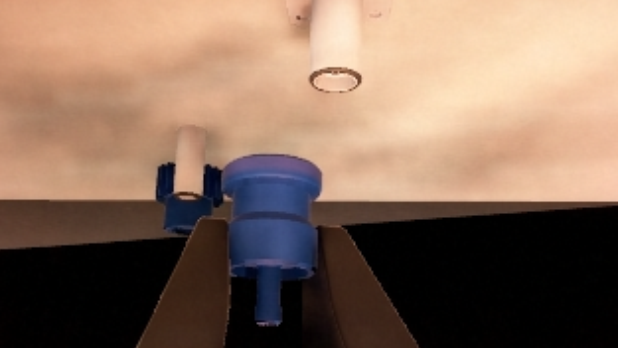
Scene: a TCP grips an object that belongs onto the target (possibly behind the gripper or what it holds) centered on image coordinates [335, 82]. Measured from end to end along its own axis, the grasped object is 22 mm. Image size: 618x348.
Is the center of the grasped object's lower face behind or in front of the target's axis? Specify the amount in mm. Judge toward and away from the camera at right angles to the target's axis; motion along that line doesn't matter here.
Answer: in front, 5.6 mm
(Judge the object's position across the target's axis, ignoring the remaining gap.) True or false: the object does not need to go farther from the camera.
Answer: False
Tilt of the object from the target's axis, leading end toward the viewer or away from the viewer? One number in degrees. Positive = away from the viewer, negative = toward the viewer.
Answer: 3
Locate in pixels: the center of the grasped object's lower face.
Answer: (272, 171)
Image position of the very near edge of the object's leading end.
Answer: (270, 152)
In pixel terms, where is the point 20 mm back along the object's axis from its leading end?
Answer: (268, 310)
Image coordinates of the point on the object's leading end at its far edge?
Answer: (274, 187)
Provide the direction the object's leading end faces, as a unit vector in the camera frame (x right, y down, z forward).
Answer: [0.02, -0.96, 0.27]
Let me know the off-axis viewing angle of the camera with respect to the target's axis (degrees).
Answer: 65°
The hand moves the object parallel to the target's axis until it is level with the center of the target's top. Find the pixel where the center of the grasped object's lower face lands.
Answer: (277, 64)
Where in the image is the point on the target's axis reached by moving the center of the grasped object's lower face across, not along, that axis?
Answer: (333, 184)
